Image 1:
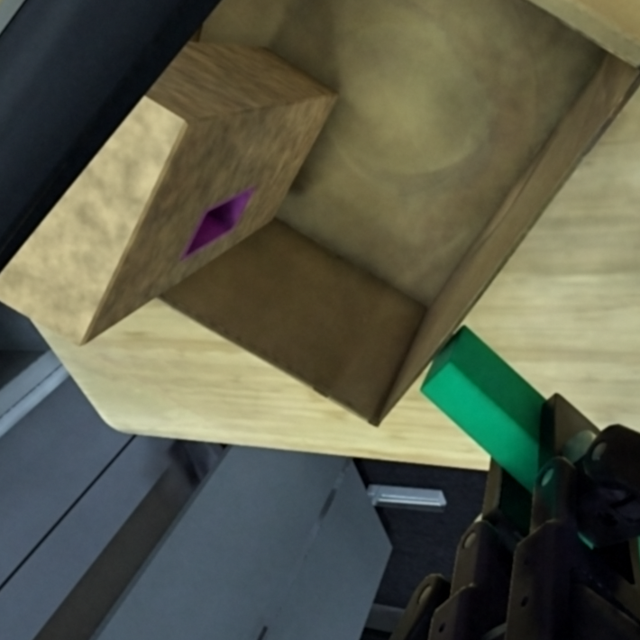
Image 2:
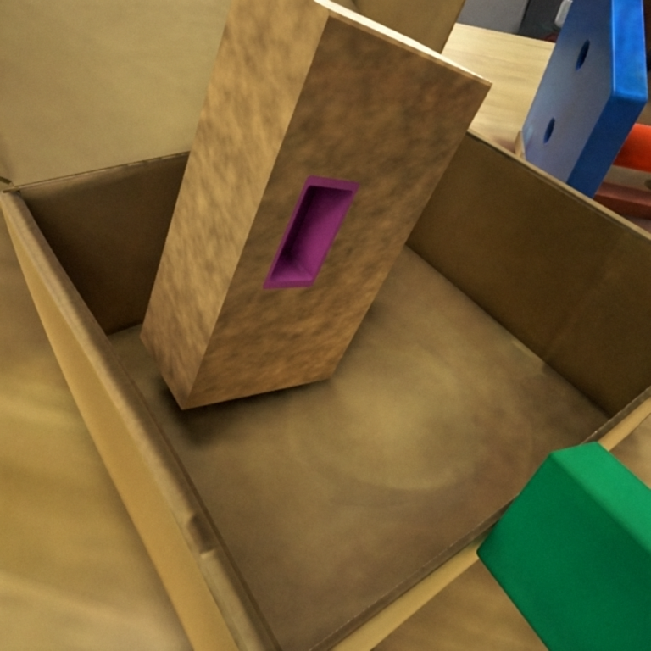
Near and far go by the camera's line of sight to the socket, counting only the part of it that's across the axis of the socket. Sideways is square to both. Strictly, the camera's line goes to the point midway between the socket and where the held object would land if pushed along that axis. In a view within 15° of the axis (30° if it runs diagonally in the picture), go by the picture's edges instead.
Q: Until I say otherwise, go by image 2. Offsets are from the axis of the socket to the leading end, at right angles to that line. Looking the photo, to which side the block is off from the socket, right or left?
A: Left

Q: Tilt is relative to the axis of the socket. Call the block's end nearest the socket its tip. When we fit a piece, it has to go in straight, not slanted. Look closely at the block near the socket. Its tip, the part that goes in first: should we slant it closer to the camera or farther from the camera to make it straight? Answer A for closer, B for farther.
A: A
